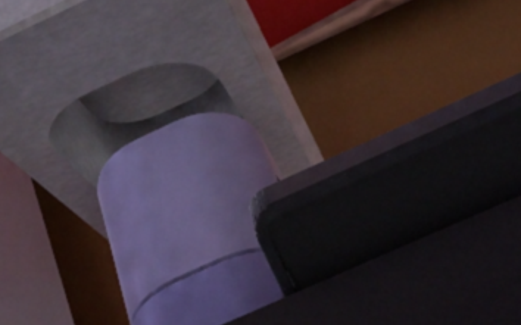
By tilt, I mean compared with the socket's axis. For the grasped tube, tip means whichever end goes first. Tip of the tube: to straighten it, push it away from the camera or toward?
Toward
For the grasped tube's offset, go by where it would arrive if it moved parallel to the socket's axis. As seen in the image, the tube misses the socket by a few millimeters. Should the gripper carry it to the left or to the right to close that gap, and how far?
To the left, 3.0 mm
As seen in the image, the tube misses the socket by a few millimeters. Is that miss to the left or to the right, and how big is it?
To the right, 3.0 mm
